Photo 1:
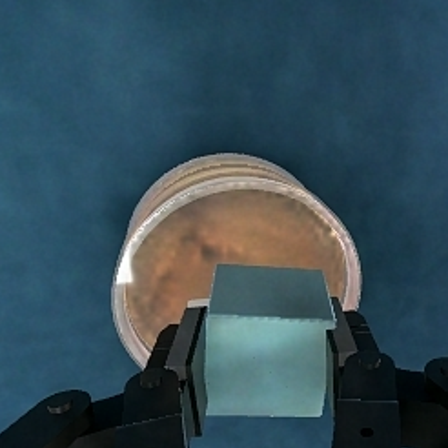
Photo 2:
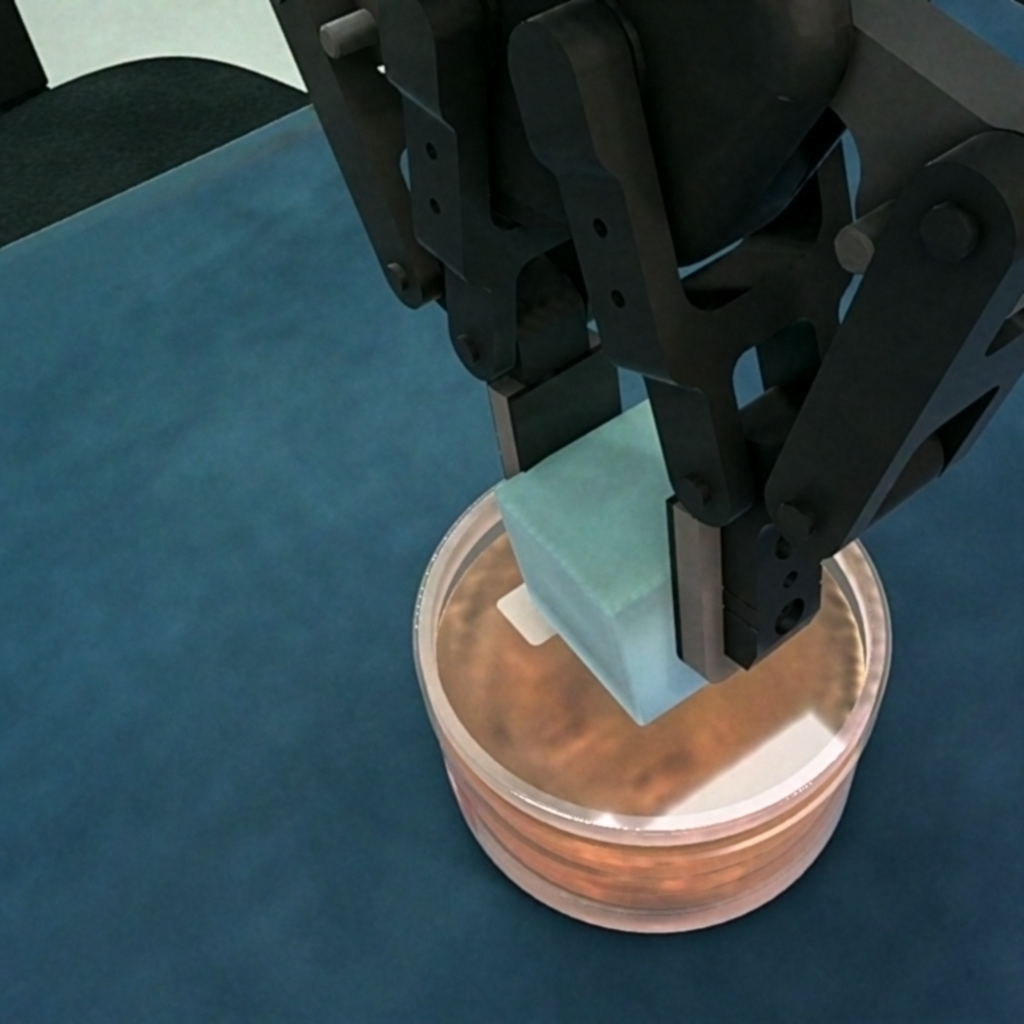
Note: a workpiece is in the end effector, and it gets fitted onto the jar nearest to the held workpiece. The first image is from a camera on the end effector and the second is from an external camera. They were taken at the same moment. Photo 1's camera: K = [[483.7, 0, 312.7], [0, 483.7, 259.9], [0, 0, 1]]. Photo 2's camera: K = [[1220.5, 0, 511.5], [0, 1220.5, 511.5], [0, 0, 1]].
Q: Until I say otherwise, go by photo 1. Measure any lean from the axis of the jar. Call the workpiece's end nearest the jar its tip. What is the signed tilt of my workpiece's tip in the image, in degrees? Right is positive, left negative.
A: 10°

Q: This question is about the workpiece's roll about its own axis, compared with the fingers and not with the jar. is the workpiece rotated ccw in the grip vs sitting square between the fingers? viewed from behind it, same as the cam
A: no

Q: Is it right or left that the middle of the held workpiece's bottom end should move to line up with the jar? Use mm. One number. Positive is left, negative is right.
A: 5.7

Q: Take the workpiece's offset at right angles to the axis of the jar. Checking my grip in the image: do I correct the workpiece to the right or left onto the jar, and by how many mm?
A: Left, 5.7 mm

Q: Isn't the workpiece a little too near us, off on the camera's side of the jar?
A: No

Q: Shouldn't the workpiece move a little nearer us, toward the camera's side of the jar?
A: Yes

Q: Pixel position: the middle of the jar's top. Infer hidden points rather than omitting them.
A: (245, 301)

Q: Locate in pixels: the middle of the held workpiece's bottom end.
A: (266, 311)

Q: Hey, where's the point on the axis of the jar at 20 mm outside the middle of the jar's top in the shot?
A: (254, 330)

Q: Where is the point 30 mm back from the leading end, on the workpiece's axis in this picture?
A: (267, 368)

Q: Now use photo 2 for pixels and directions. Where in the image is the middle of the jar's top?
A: (646, 610)

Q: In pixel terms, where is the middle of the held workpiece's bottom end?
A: (666, 609)

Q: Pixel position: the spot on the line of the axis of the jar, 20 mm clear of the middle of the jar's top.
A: (647, 546)

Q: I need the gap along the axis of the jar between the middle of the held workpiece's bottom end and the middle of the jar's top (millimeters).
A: 7.9 mm

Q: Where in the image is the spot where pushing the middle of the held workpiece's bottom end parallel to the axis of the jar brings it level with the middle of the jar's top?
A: (665, 633)

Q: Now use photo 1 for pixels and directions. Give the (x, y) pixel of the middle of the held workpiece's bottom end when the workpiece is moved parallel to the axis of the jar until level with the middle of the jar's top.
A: (262, 301)

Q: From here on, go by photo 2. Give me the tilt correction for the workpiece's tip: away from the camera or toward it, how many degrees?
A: Away from the camera, 5°
